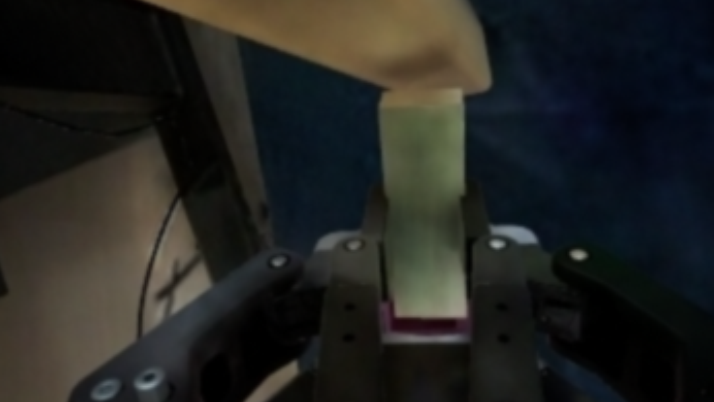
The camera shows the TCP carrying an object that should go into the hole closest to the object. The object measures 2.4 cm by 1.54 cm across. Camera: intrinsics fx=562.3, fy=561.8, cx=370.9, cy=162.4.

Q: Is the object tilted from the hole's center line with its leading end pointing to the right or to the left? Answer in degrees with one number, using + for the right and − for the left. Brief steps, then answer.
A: Leading end at [431, 303]
50 mm back along its center line: [424, 175]
If it were straight, that would be at [424, 175]
The difference has a component of 0.1 px to the right
At about 3.21 px/mm, that's 0.1 / 3.21 = 0.0 mm
Its tail end leans asin(0.0 / 50) = 0° that way
So: 0

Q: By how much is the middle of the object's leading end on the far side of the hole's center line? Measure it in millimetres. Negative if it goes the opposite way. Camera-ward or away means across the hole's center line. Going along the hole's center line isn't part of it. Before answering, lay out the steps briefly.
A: Leading end at [431, 303], hole at [423, 314]
Gap along the axis ≈ 6.9 mm
Pushed straight in, it lands at [431, 319]
Its miss has a component of 5.2 px nearer to the camera
Scale that way ≈ 1.88 px/mm
Offset = 5.2 / 1.88 = 2.8 mm
So: -2.8

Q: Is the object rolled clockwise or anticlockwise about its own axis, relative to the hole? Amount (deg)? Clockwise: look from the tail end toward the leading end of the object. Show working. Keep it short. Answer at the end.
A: Across its leading end, its midline runs from [396, 303] to [466, 304]
Matched to the hole, that would run from [396, 305] to [465, 301]
So it's rolled about 5° clockwise
So: clockwise, 5°

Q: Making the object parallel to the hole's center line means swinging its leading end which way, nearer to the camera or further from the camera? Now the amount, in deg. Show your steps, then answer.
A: Leading end at [431, 303]
50 mm back along its center line: [424, 175]
If it were straight, that would be at [424, 175]
The difference has a component of 0.6 px further from the camera
At about 1.41 px/mm, that's 0.6 / 1.41 = 0.4 mm
Its tail end leans asin(0.4 / 50) = 0° that way
So: 0°

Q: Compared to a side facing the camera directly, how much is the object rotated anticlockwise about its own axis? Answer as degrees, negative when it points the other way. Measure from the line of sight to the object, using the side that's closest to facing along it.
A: -3
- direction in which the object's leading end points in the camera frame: [0.08, 0.91, 0.41]
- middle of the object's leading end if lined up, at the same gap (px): [422, 298]
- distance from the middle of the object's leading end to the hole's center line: 4.0 mm
